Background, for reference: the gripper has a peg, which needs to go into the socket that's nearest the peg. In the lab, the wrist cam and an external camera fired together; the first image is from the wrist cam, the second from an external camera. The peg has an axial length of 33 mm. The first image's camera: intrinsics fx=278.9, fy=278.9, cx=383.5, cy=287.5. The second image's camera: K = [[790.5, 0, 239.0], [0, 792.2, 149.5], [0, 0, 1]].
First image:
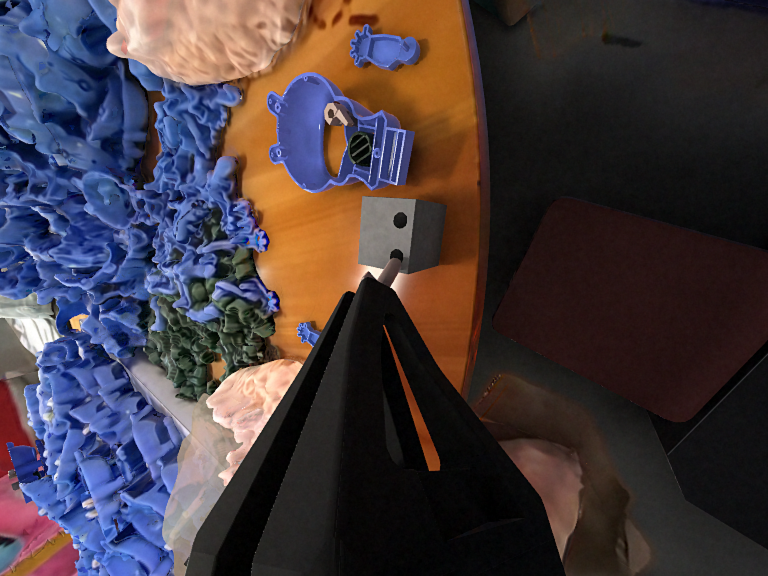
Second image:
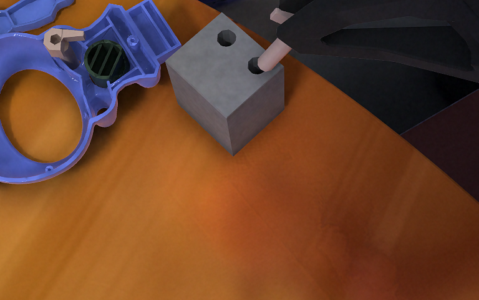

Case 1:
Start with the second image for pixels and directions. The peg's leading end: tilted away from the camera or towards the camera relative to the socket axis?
away

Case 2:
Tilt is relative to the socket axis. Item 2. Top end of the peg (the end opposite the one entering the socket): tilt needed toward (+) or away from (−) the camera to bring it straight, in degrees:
-4.3°

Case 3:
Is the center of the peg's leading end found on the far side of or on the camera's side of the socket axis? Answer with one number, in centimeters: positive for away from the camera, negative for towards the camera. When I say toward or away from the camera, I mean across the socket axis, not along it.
-0.1

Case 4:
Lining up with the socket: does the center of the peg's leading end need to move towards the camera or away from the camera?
away

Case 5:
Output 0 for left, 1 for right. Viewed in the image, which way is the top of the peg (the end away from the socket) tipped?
1

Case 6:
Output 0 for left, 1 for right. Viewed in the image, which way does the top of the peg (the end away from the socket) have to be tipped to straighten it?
0

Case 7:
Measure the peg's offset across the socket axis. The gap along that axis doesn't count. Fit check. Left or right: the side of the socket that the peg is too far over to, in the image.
Right

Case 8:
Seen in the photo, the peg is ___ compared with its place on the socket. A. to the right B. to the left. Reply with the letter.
A
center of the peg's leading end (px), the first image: (395, 263)
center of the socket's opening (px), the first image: (396, 256)
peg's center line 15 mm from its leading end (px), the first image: (385, 279)
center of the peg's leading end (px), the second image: (265, 63)
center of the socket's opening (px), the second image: (257, 65)
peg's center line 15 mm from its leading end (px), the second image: (281, 46)
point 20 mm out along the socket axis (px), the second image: (255, 38)
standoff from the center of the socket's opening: 0.3 cm
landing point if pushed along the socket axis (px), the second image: (265, 67)
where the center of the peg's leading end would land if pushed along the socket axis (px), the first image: (398, 263)

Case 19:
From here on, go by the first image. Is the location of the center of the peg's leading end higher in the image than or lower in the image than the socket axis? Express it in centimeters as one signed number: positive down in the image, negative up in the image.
0.3
